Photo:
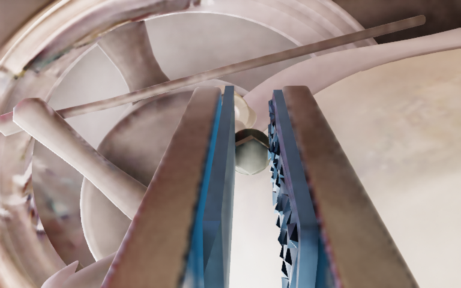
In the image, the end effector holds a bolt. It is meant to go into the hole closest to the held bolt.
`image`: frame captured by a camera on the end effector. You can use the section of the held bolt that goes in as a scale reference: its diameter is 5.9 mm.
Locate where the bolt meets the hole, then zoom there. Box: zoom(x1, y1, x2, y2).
zoom(170, 70, 270, 170)
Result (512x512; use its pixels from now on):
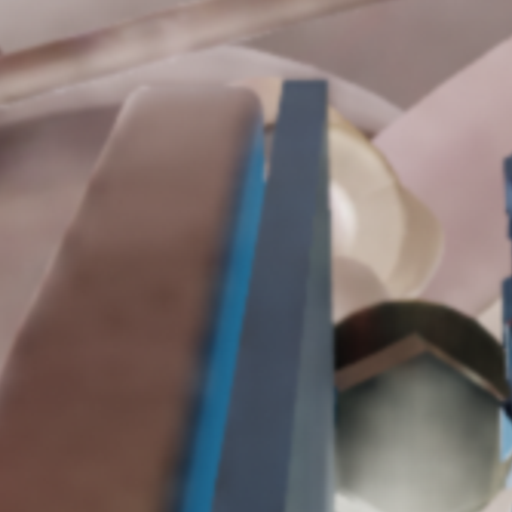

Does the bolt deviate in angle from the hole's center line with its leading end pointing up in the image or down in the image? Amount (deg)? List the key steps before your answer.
Leading end at (338, 299)
30 mm back along its center line: (393, 400)
If it were straight, that would be at (416, 424)
The difference has a component of 24.4 px up in the image
At about 18.69 px/mm, that's 24.4 / 18.69 = 1.3 mm
Its rear end leans asin(1.3 / 30) = 2° that way, so its leading end points down in the image
=> 2 degrees down

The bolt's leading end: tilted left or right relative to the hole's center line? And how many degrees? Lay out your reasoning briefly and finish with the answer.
Leading end at (338, 299)
30 mm back along its center line: (393, 400)
If it were straight, that would be at (416, 424)
The difference has a component of 22.5 px left
At about 19.05 px/mm, that's 22.5 / 19.05 = 1.2 mm
Its rear end leans asin(1.2 / 30) = 2° that way, so its leading end points right
=> 2 degrees right

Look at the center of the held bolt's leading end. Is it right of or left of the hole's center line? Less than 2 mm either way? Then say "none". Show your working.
Leading end at (338, 299), hole at (302, 226)
Gap along the axis ≈ 11.1 mm
Pushed straight in, it lands at (318, 265)
Its miss has a component of 15.5 px right
Scale that way ≈ 14.01 px/mm
Offset = 15.5 / 14.01 = 1.1 mm
=> none

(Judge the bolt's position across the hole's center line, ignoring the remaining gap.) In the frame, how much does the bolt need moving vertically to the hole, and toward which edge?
2.9 mm, toward the top edge
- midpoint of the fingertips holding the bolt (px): (416, 287)
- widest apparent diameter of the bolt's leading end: 91 px
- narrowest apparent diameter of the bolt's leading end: 88 px
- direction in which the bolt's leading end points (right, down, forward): [-0.08, -0.21, 0.97]
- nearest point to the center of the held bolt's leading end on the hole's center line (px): (322, 257)
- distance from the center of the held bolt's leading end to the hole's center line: 3.1 mm
